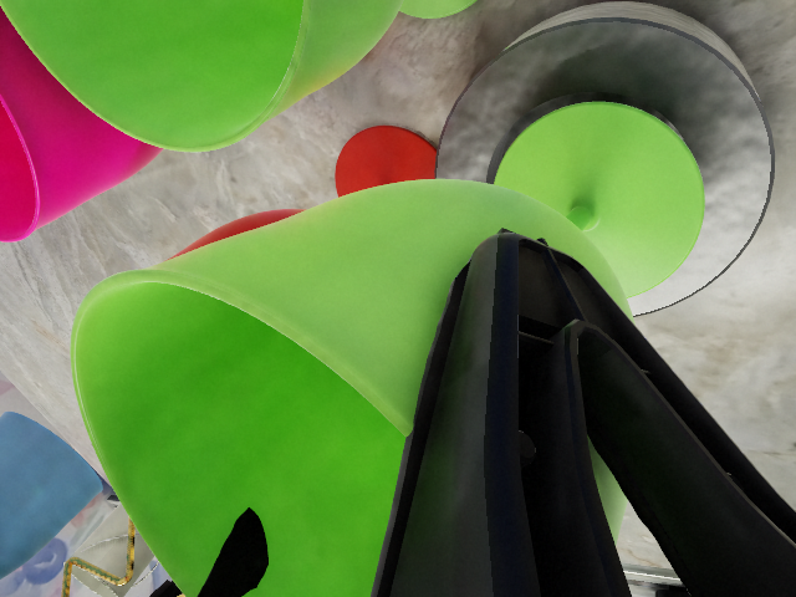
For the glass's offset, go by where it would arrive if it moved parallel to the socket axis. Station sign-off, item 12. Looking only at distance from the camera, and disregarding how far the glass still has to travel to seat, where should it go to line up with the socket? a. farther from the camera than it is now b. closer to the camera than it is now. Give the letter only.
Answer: a
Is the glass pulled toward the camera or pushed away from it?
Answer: pulled
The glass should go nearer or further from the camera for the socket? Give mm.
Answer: Further, 5 mm.
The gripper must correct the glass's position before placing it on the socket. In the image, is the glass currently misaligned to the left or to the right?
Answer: To the right
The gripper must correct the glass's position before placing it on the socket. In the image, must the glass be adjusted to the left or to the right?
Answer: To the left
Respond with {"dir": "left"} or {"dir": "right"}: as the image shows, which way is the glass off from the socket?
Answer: {"dir": "right"}
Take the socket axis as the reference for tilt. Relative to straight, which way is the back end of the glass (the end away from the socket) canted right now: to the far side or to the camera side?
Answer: Camera side
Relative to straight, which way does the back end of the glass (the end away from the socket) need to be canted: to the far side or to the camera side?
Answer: Far side
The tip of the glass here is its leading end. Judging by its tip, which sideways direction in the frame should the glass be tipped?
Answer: Left
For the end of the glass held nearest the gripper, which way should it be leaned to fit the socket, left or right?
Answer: right
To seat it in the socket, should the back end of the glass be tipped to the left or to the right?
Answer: right
